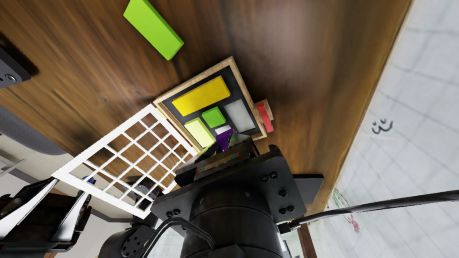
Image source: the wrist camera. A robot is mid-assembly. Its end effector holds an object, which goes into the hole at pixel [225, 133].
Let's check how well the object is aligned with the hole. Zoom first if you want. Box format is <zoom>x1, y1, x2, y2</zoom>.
<zoom>180, 80, 280, 180</zoom>
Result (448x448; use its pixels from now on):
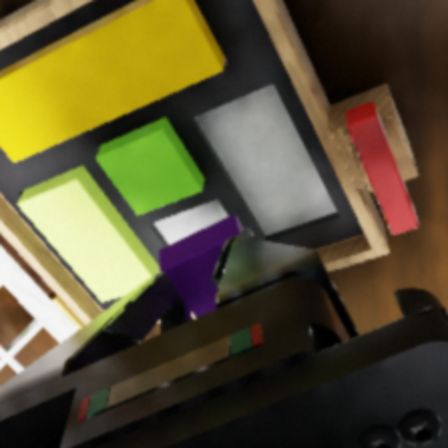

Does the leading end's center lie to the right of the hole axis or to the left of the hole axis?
right

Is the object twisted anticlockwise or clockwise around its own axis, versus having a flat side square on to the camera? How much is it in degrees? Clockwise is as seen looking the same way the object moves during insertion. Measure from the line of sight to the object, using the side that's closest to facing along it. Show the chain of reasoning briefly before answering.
Across its leading end, its midline runs from (179, 276) to (253, 241)
Square to the camera, that would run from (174, 266) to (257, 252)
So it's rolled about 21° anticlockwise
=> anticlockwise, 21 deg

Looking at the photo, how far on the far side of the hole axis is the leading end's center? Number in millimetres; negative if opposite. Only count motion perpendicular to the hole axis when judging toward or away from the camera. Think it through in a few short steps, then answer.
Leading end at (215, 259), hole at (201, 240)
Gap along the axis ≈ 31.3 mm
Pushed straight in, it lands at (223, 201)
Its miss has a component of 41.5 px nearer to the camera
Scale that way ≈ 2.08 px/mm
Offset = 41.5 / 2.08 = 20.0 mm
=> -20.0

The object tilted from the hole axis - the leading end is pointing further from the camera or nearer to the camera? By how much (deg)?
further, 3 deg

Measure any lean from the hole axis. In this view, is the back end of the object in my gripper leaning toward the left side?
No

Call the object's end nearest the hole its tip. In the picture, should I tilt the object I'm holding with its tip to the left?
No
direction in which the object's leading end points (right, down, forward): [-0.11, -0.59, 0.80]
